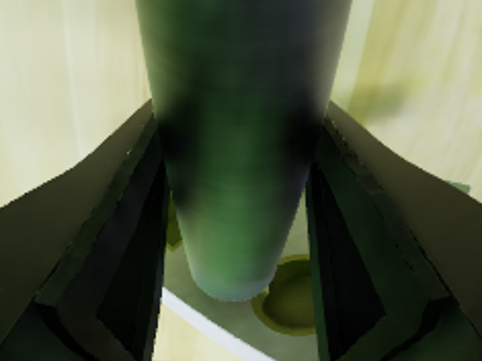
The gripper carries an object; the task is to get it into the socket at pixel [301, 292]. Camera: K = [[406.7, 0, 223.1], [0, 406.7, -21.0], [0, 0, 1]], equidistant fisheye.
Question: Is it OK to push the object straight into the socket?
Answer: No. Swing the object's rear end 7° to the left and 16° further from the camera, pivoting on its leading end. Shift the object 23.5 mm to the right and 10.4 mm nearer to the camera. Then slide it straight in.
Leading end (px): [233, 262]
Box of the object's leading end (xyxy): [189, 225, 276, 301]
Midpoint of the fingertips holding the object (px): [238, 118]
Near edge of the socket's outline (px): [309, 328]
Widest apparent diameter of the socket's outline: 87 px
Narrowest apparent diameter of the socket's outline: 69 px
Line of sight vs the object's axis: 18°
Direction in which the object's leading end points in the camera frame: [0.00, 0.85, 0.53]
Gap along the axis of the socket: 14.7 mm
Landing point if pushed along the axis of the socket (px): [237, 281]
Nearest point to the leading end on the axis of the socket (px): [301, 274]
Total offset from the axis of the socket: 25.7 mm
